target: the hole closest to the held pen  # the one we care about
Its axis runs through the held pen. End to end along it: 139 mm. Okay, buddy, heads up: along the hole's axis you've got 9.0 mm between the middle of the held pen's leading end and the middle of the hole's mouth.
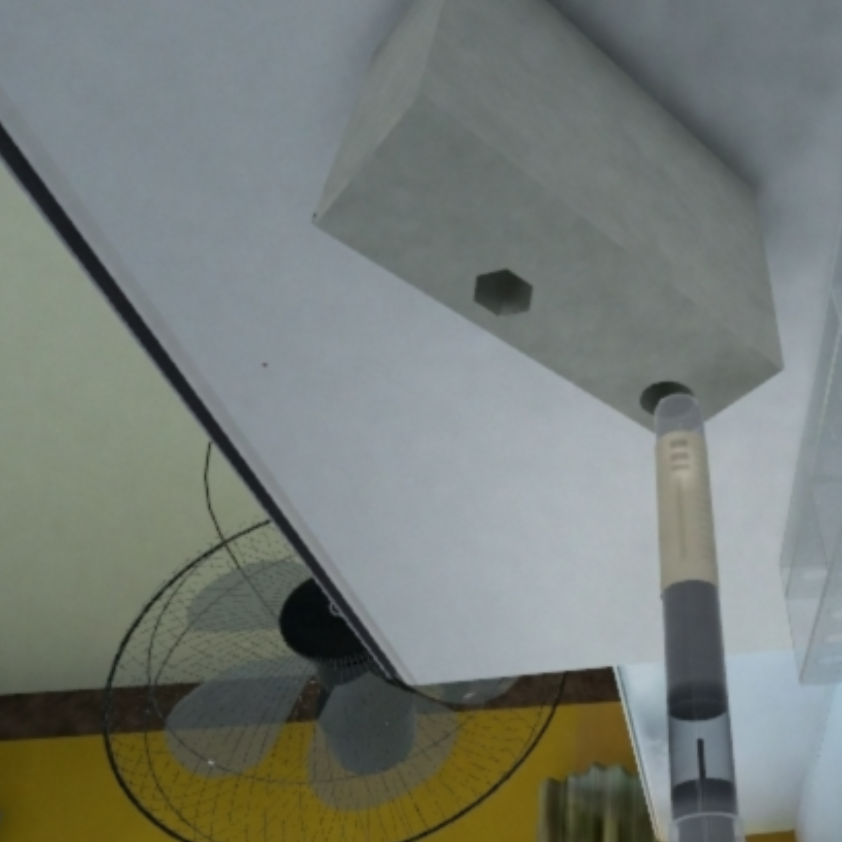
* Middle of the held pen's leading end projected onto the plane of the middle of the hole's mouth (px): [676, 373]
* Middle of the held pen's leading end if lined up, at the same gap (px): [668, 432]
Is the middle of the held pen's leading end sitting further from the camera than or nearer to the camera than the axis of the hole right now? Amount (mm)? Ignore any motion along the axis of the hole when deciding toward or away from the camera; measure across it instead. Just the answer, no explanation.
Nearer, 8.2 mm
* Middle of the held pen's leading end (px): [678, 405]
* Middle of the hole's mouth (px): [667, 400]
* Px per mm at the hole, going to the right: 4.7
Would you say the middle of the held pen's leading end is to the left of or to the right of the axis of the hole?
Right
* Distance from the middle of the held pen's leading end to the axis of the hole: 8.5 mm
